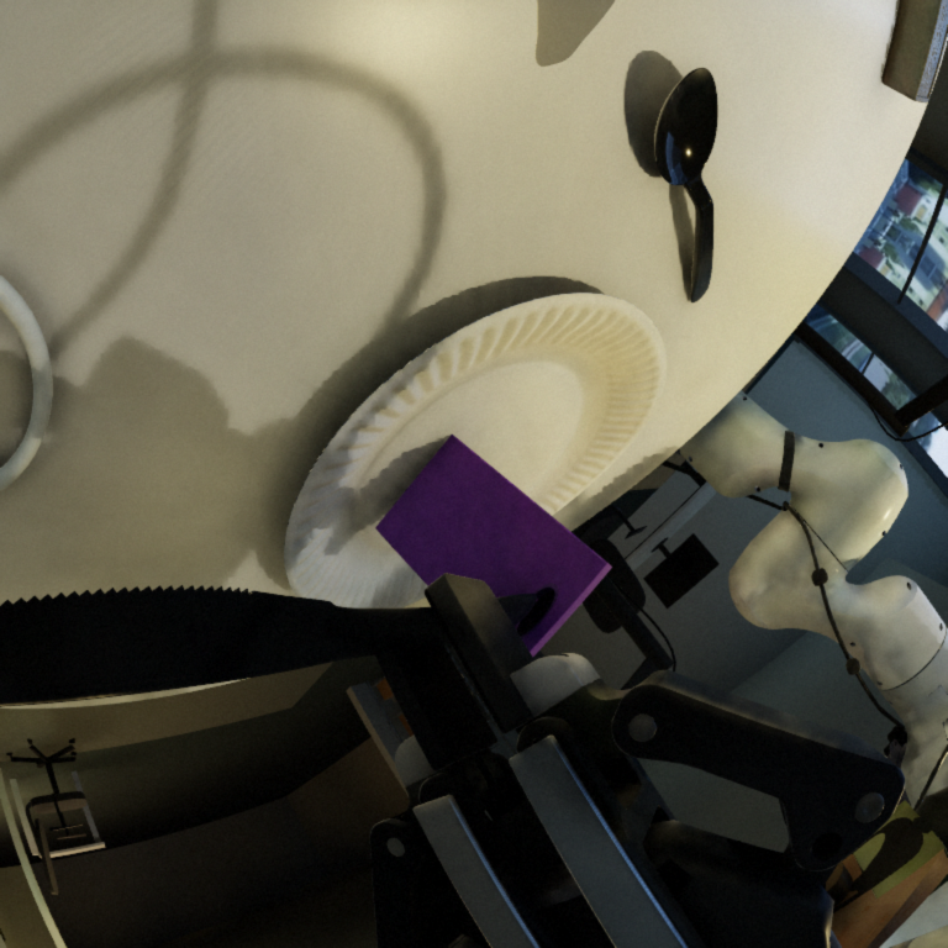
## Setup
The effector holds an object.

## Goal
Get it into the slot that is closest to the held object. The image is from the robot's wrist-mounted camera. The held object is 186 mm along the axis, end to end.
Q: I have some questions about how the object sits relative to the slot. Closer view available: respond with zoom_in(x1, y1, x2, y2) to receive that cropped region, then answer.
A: zoom_in(460, 540, 590, 670)
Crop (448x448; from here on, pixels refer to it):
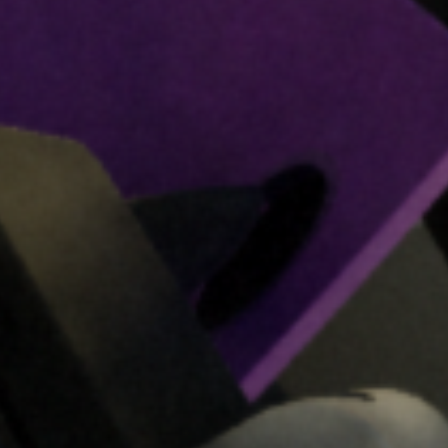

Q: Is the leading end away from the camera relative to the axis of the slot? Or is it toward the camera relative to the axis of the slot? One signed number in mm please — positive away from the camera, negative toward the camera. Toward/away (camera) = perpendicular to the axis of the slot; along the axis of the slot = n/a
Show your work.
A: Leading end at [225, 250], slot at [243, 253]
Gap along the axis ≈ 0.9 mm
Pushed straight in, it lands at [227, 250]
Its miss has a component of 16.4 px away from the camera
Scale that way ≈ 8.78 px/mm
Offset = 16.4 / 8.78 = 1.9 mm
So: 1.9

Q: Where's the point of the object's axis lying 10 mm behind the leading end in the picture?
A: [195, 256]

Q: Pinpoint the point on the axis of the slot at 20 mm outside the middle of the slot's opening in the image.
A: [189, 251]

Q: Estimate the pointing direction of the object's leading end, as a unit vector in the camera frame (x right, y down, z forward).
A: [0.41, 0.21, 0.89]

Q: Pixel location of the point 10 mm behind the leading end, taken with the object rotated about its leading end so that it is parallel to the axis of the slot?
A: [198, 249]
